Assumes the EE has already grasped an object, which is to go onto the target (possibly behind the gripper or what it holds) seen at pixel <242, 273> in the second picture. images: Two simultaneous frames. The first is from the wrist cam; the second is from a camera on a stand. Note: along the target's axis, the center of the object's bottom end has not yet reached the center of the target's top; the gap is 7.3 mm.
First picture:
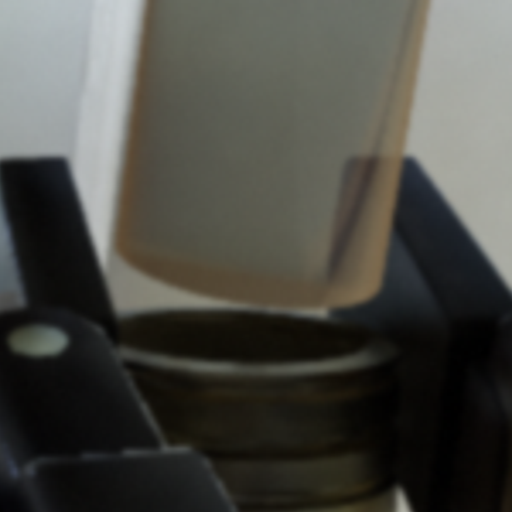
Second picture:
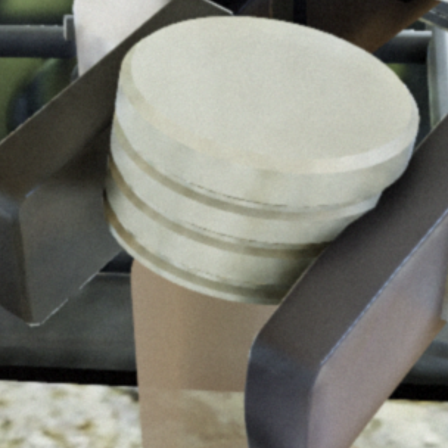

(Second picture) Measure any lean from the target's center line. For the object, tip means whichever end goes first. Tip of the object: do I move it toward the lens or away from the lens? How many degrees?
Away from the lens, 5.9°

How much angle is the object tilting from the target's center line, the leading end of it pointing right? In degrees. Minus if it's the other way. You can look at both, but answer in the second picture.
-9.9

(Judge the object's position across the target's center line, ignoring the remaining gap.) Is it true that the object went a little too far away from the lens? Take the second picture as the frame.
Yes

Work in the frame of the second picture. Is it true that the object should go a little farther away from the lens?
No
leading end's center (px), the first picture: (233, 334)
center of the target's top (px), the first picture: (246, 260)
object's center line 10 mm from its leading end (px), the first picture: (231, 438)
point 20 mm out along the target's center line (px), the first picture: (216, 454)
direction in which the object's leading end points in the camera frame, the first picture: [0.01, -1.00, -0.07]
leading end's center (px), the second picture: (243, 218)
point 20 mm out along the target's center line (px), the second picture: (241, 127)
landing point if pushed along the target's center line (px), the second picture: (244, 268)
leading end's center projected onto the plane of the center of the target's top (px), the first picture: (244, 262)

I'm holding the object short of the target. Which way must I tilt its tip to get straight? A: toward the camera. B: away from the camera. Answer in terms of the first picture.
A

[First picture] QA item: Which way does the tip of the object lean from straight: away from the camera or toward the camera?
The tip leans 9.0° away from the camera.
